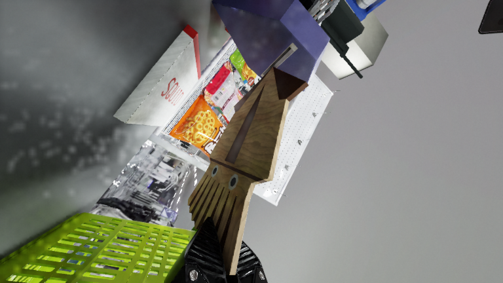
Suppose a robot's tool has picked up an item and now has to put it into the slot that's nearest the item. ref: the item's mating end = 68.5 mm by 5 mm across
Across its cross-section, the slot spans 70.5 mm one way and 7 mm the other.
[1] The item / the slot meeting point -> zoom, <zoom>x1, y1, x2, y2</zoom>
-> <zoom>120, 0, 380, 260</zoom>
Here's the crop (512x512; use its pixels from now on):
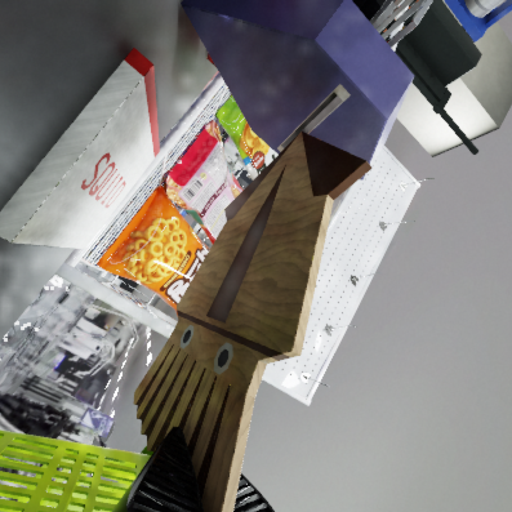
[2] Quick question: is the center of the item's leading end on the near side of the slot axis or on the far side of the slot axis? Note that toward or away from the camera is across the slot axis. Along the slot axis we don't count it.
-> Near side
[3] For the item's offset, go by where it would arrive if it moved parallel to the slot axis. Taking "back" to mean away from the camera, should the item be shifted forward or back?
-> back
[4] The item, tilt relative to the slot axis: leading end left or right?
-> Left
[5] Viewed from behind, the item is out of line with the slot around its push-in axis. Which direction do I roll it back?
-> Counterclockwise
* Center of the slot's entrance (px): (306, 126)
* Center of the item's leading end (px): (304, 133)
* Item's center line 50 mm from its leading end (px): (273, 200)
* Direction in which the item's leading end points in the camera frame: [0.39, -0.89, 0.21]
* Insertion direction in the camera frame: [0.53, -0.83, 0.20]
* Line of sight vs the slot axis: 52°
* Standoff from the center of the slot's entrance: 12.5 mm
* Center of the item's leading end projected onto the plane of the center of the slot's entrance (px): (313, 119)
